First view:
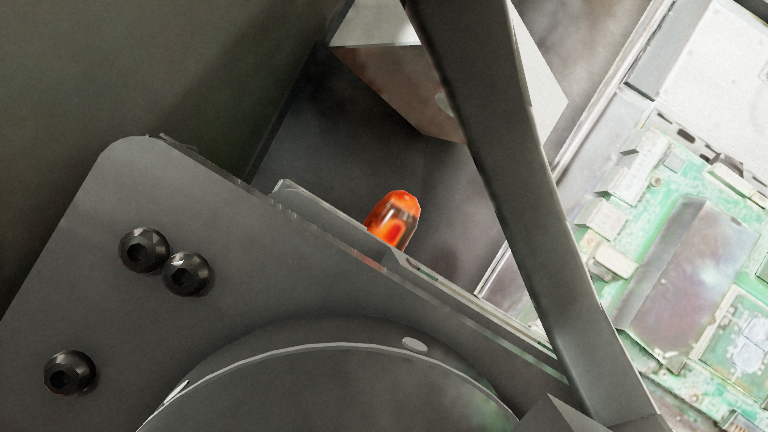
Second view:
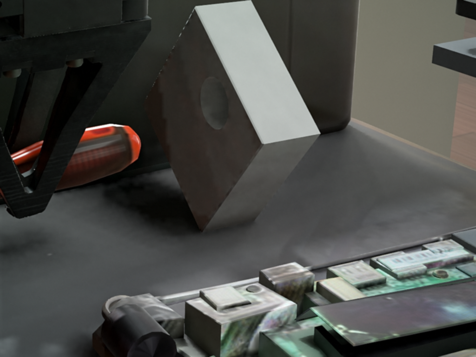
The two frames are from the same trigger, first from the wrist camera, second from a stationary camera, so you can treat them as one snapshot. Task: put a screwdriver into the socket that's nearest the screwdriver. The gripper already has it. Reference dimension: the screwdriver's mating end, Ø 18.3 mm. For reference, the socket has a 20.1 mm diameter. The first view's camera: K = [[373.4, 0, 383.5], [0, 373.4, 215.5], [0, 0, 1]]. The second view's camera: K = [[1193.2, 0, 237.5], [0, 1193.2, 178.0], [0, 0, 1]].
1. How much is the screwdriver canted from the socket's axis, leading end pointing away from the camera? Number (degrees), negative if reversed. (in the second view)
-3.2

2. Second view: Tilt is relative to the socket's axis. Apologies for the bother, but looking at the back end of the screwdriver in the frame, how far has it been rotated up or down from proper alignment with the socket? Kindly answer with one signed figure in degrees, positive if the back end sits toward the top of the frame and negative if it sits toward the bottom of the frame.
-4.9°

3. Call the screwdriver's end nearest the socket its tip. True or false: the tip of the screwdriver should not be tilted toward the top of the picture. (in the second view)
True

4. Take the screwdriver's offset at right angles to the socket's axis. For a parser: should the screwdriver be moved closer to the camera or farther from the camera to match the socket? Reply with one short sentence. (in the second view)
It should be moved closer to the camera.

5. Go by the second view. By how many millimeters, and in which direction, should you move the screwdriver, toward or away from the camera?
3 mm toward the camera

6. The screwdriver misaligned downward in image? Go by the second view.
Yes

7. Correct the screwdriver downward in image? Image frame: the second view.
No

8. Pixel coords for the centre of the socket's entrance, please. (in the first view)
[459, 110]

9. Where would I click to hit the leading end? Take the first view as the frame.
[410, 194]

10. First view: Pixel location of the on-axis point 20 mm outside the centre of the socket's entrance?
[430, 159]

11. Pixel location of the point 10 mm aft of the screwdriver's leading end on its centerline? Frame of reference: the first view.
[396, 216]

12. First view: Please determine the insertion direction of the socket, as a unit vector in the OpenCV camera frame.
[0.51, -0.86, 0.01]

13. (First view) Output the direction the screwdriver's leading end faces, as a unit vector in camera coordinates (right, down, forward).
[0.53, -0.84, -0.09]

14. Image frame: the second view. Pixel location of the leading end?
[137, 141]

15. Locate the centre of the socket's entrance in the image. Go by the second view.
[214, 103]

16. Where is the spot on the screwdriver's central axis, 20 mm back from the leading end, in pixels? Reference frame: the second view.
[87, 154]

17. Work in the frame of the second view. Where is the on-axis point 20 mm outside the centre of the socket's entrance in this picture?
[168, 110]

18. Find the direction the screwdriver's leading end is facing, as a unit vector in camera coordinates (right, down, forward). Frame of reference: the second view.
[0.85, -0.25, 0.46]

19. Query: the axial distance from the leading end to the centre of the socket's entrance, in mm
33 mm

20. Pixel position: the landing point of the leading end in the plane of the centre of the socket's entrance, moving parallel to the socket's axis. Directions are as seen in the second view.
[214, 128]

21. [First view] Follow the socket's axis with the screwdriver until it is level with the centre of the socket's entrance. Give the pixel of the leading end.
[454, 118]

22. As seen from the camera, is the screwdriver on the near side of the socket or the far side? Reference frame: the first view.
far

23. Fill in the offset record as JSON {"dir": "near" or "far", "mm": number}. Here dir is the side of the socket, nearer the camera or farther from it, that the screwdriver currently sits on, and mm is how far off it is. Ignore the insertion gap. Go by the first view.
{"dir": "far", "mm": 10}
